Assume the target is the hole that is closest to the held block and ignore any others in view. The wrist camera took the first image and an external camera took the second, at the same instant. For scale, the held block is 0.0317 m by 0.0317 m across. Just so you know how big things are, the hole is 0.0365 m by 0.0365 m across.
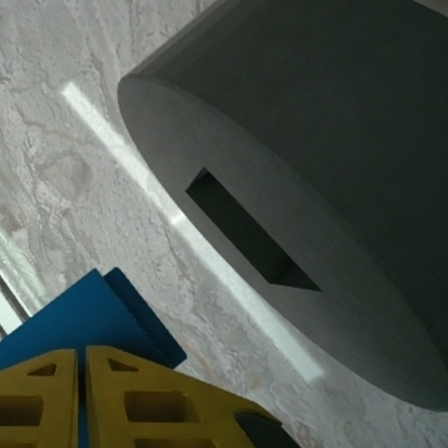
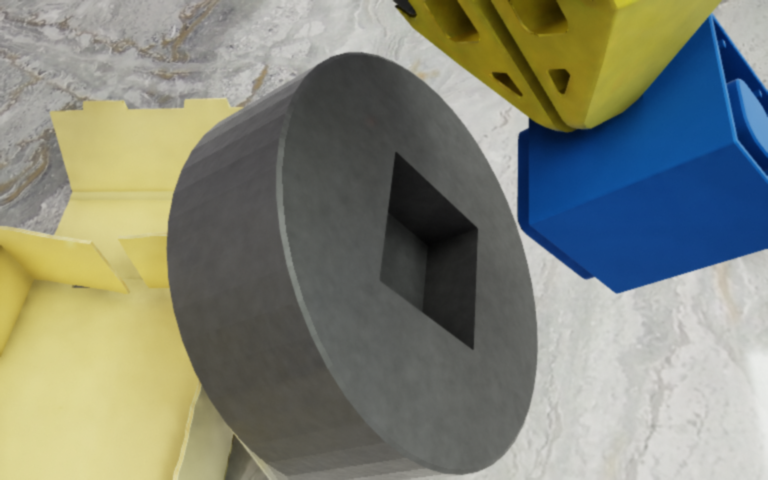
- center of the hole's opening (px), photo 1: (240, 231)
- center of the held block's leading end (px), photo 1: (146, 308)
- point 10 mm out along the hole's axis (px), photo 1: (211, 255)
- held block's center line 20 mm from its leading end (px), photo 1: (86, 356)
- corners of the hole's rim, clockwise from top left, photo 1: (204, 165), (323, 292), (268, 283), (184, 191)
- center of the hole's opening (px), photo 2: (434, 251)
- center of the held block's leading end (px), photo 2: (553, 205)
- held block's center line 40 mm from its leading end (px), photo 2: (743, 128)
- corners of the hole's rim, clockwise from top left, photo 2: (395, 150), (478, 228), (473, 350), (379, 280)
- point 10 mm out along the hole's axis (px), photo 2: (469, 239)
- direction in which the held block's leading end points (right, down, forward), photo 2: [-0.71, 0.32, 0.63]
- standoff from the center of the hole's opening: 32.2 mm
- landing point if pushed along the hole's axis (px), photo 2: (431, 248)
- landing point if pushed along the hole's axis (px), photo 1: (241, 231)

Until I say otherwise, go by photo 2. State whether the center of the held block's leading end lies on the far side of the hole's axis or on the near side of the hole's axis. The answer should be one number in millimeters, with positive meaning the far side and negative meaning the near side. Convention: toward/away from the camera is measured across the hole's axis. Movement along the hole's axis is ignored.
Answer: -1.2

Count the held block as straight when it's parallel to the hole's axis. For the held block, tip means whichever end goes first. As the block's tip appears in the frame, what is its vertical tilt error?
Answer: Tip tilted down

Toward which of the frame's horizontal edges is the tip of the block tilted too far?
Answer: Toward the bottom edge

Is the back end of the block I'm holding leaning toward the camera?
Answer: Yes.

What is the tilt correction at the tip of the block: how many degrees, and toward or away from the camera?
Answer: 5° toward the camera

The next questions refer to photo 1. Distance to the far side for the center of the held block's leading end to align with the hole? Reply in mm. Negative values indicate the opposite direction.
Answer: 1.5

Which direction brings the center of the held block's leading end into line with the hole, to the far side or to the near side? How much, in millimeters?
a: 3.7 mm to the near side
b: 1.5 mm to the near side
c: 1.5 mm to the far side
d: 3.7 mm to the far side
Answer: c
